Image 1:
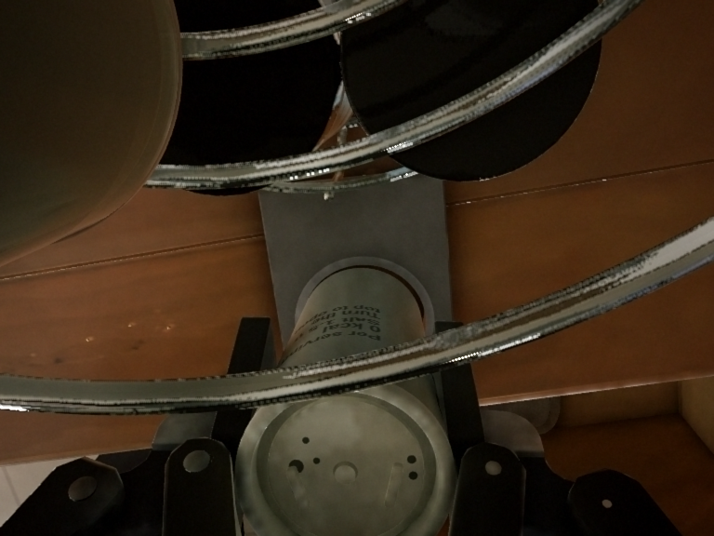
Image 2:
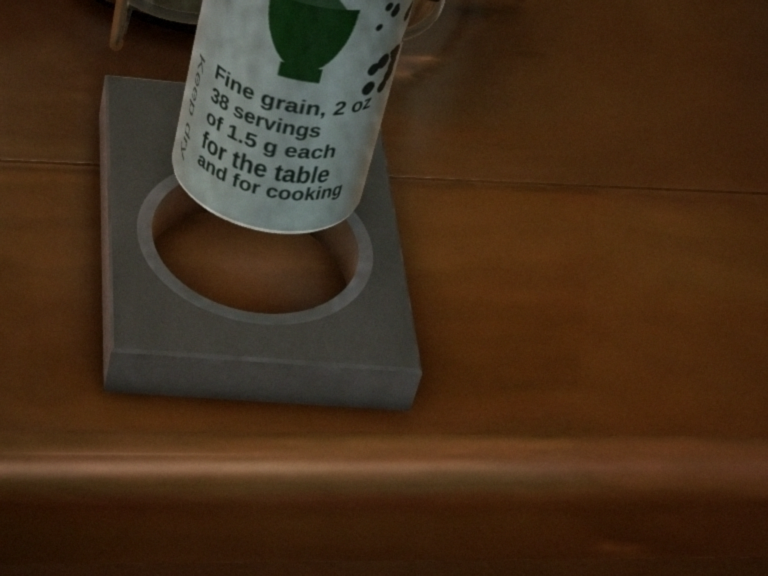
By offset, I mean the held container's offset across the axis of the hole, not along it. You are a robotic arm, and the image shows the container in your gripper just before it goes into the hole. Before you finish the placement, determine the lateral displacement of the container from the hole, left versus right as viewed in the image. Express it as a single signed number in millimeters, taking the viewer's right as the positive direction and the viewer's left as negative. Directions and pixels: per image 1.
-1 mm
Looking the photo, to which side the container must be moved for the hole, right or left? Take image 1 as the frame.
Right
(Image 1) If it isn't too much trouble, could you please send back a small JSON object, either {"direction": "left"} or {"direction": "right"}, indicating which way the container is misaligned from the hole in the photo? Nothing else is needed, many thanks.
{"direction": "left"}
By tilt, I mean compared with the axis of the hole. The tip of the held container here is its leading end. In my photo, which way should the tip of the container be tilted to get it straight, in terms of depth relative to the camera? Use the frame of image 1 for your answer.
Toward the camera
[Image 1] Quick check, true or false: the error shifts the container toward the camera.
True
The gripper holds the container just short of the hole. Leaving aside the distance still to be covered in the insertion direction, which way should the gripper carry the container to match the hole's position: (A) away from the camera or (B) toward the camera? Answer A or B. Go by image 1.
A
